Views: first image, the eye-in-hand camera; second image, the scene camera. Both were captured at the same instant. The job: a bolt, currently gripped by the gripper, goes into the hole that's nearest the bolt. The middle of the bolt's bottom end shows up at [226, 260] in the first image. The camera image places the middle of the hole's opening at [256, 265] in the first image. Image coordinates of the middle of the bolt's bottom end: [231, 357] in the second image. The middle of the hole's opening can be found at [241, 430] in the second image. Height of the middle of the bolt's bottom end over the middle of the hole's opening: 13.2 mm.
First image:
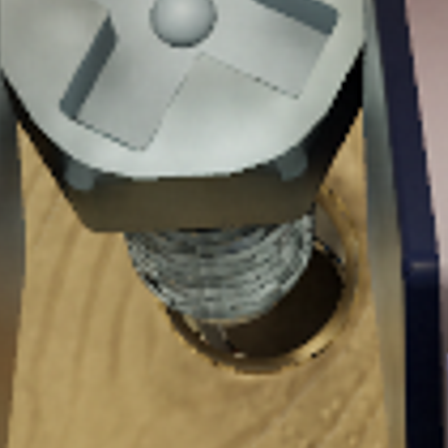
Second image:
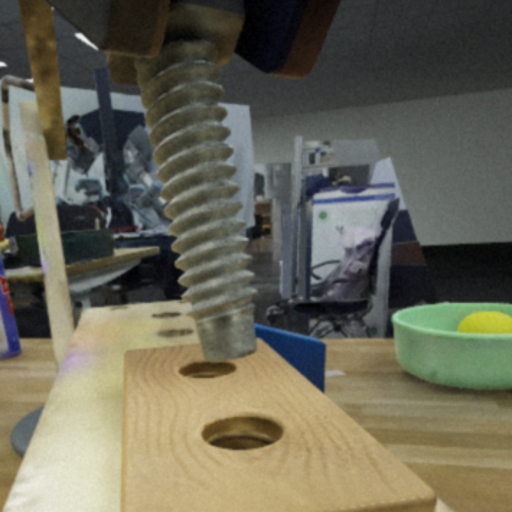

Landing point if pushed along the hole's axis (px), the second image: [234, 434]
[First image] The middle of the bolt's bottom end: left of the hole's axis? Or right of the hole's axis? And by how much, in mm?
Left, 1.8 mm
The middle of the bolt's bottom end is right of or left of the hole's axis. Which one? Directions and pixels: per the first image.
Left
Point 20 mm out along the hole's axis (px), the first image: [254, 251]
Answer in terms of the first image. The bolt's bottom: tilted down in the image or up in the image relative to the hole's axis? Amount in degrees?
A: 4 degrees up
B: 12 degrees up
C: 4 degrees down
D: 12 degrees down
D
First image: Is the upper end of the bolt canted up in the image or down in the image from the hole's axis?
Up
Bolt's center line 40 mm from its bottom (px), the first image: [190, 59]
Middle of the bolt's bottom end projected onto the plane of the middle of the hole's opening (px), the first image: [230, 269]
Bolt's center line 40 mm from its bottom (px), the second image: [177, 68]
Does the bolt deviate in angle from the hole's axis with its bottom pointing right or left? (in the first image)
Right
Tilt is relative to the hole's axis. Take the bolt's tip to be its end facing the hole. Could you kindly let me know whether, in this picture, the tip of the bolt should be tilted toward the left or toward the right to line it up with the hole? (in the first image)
The tip should be tilted toward the left.
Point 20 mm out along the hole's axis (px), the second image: [237, 311]
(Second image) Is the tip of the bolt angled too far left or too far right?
Too far right
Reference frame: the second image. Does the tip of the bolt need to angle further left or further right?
Further left
